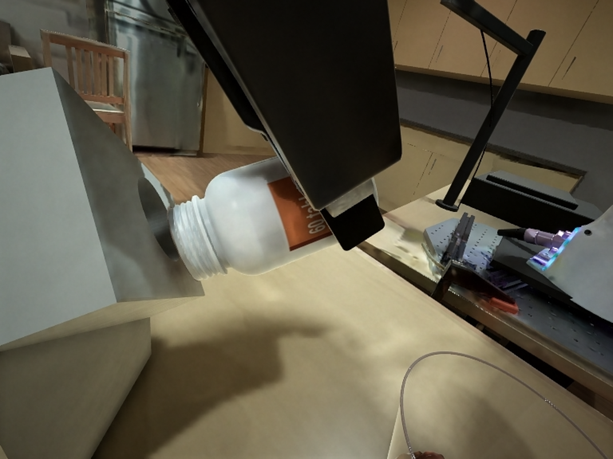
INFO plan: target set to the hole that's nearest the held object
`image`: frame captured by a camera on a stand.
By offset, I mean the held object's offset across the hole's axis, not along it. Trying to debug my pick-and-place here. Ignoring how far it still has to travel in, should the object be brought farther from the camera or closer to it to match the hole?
Farther
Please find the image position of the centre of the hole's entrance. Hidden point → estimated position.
(160, 219)
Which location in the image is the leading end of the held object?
(184, 244)
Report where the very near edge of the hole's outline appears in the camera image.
(147, 220)
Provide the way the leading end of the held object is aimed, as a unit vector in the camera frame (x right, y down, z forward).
[-0.91, 0.35, -0.22]
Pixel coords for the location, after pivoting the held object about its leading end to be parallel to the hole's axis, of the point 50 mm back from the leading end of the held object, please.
(287, 209)
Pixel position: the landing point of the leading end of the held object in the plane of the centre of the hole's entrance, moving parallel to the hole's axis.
(169, 249)
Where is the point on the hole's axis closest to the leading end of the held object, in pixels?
(175, 215)
